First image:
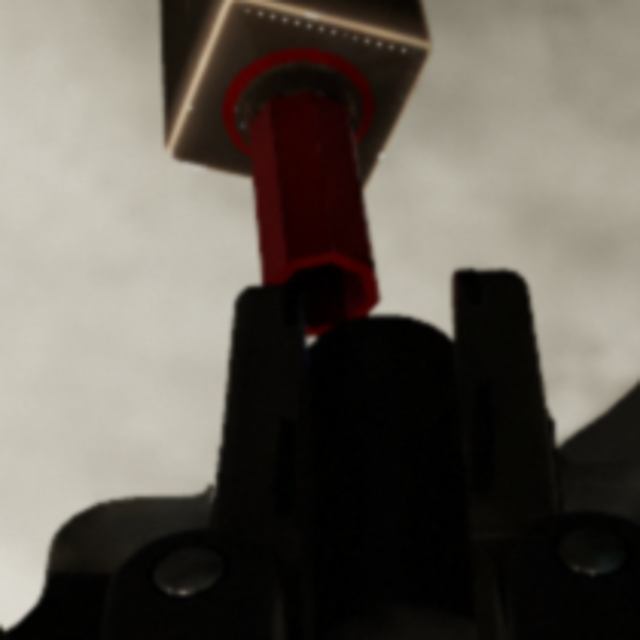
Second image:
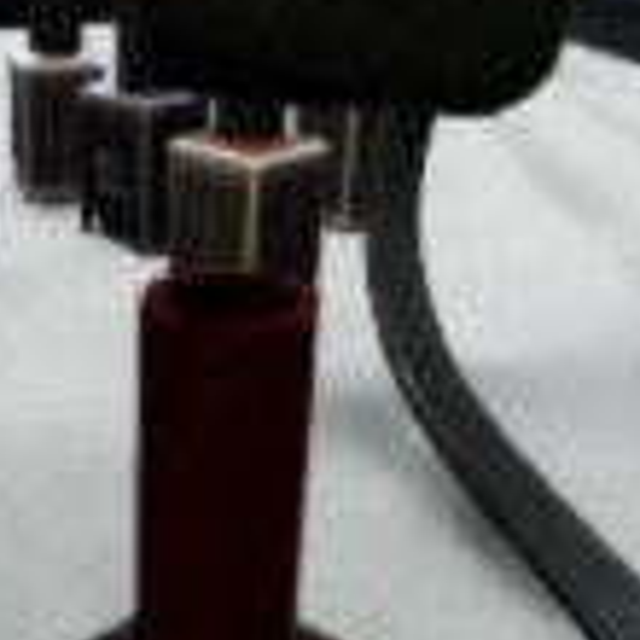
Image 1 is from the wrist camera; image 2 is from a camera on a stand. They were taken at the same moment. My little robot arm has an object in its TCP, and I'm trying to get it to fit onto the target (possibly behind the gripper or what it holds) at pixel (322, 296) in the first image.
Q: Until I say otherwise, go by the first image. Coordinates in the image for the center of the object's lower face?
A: (380, 373)
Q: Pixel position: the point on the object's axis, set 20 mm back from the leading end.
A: (392, 530)
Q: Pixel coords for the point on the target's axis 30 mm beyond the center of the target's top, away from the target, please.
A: (349, 515)
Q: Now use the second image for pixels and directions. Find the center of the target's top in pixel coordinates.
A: (230, 296)
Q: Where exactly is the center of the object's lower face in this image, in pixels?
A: (270, 84)
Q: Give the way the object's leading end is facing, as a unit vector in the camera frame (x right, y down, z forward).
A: [-0.07, 0.93, 0.36]
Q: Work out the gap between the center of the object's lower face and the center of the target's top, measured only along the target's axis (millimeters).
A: 15
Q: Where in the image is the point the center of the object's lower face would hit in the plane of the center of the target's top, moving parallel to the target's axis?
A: (257, 327)
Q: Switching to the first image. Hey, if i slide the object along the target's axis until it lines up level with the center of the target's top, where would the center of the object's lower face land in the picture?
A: (364, 269)
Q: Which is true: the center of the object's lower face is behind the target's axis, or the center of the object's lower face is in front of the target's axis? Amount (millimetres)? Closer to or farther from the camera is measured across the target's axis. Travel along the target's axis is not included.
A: 3 mm in front
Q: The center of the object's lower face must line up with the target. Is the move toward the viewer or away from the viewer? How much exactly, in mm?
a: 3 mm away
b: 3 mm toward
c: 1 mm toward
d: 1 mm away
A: a
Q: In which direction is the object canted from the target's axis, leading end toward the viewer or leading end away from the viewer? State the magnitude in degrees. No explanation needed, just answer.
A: 1 degree away
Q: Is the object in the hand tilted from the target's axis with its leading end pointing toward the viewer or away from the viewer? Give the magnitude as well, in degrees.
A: 1 degree away
